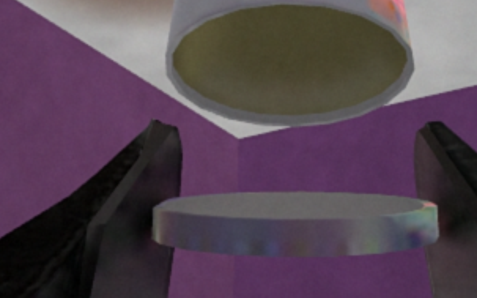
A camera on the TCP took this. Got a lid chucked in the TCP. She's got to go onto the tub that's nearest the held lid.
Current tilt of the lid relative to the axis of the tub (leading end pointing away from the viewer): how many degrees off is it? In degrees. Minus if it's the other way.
-26
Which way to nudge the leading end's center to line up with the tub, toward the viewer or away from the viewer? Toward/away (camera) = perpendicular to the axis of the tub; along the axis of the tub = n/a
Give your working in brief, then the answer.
Leading end at [293, 203], tub at [289, 72]
Gap along the axis ≈ 20.6 mm
Pushed straight on, it lands at [292, 95]
Its miss has a component of 22.8 px away from the viewer
Scale that way ≈ 2.68 px/mm
Offset = 22.8 / 2.68 = 8.5 mm
Answer: toward
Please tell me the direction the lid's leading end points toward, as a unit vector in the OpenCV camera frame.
[0.00, -0.98, 0.19]
